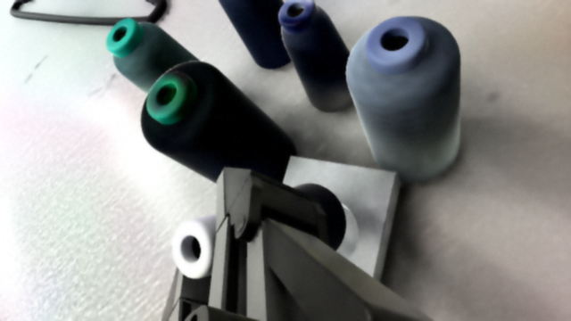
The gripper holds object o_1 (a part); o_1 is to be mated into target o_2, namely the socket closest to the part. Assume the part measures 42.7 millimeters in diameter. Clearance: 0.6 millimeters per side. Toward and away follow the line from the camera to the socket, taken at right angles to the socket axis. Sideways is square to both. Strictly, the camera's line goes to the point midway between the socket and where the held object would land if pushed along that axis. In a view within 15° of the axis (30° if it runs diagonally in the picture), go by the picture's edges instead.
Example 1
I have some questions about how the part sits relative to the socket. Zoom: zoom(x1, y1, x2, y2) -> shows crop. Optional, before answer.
zoom(120, 51, 390, 321)
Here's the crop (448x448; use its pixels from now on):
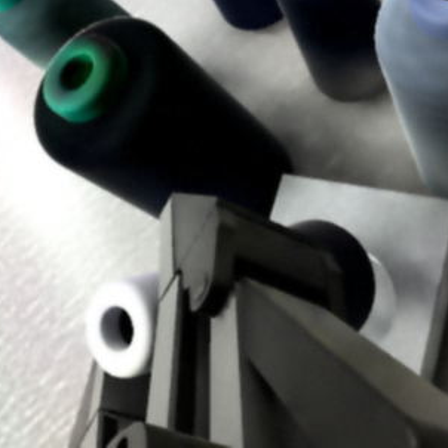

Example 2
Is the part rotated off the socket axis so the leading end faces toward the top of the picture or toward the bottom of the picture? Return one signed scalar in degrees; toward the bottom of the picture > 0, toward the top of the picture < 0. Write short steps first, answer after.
Leading end at (318, 282)
50 mm back along its center line: (233, 301)
If it were straight, that would be at (256, 246)
The difference has a component of 59.8 px toward the bottom of the picture
At about 3.82 px/mm, that's 59.8 / 3.82 = 15.7 mm
Its rear end leans asin(15.7 / 50) = 18° that way, so its leading end points toward the top of the picture
So: -18
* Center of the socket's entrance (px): (337, 302)
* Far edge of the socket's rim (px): (290, 276)
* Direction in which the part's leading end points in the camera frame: [0.52, 0.05, 0.86]
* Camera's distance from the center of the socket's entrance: 21.6 cm
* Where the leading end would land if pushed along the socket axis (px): (339, 293)
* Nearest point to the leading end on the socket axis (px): (315, 291)
